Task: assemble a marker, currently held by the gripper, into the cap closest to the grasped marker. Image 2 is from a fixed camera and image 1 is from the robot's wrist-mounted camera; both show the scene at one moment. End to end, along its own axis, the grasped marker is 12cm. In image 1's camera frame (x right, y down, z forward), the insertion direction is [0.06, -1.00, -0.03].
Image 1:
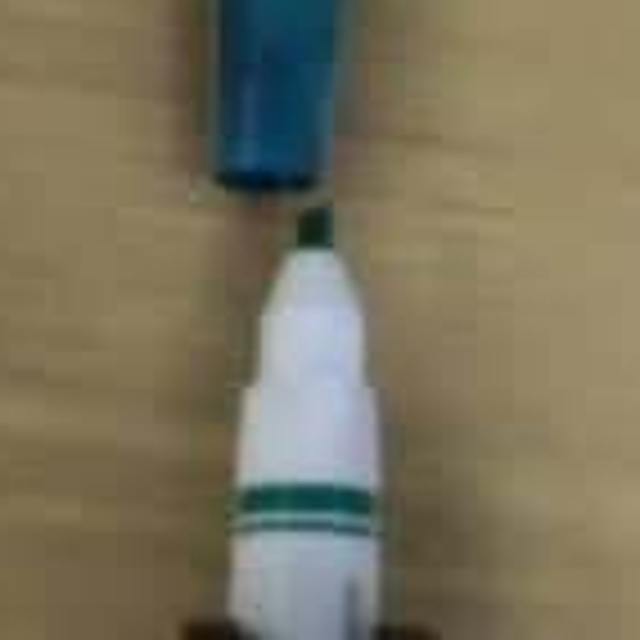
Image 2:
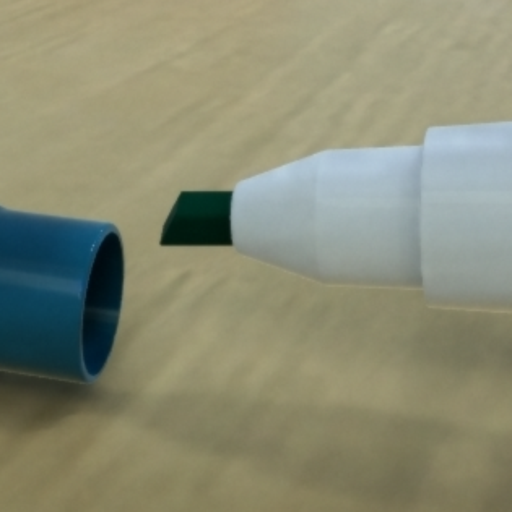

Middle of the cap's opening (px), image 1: (265, 182)
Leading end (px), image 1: (318, 201)
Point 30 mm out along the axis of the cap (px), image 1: (251, 417)
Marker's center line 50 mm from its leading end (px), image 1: (307, 602)
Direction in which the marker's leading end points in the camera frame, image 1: [0.04, -0.99, 0.10]
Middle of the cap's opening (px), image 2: (103, 303)
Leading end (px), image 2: (158, 225)
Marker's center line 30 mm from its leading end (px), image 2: (494, 224)
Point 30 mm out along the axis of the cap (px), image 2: (439, 351)
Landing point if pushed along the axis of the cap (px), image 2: (123, 220)
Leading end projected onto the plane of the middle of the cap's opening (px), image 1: (319, 174)
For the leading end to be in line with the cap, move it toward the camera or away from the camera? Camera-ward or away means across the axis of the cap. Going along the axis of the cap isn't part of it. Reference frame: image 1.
Away
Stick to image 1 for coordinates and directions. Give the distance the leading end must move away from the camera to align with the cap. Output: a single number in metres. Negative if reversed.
0.0051
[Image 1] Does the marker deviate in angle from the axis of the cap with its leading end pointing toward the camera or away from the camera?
Away
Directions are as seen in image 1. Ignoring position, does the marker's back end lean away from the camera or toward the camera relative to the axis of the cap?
Toward
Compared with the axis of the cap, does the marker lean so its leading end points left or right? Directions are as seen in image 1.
Left
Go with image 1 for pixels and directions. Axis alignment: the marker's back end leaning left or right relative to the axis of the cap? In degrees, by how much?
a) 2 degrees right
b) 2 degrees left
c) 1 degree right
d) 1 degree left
a
